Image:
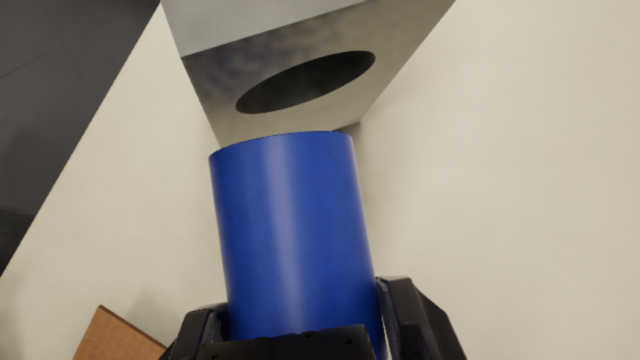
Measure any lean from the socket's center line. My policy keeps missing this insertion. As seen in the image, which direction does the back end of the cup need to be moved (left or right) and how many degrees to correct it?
Right, 10.9 degrees
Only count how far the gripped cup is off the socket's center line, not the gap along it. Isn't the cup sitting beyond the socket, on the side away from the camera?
No
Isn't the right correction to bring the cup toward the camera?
No
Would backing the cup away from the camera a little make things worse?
No
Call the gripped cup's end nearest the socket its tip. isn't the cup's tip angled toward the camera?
no
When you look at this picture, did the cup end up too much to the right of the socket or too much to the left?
left
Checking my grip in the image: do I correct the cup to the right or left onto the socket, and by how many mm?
Right, 16 mm
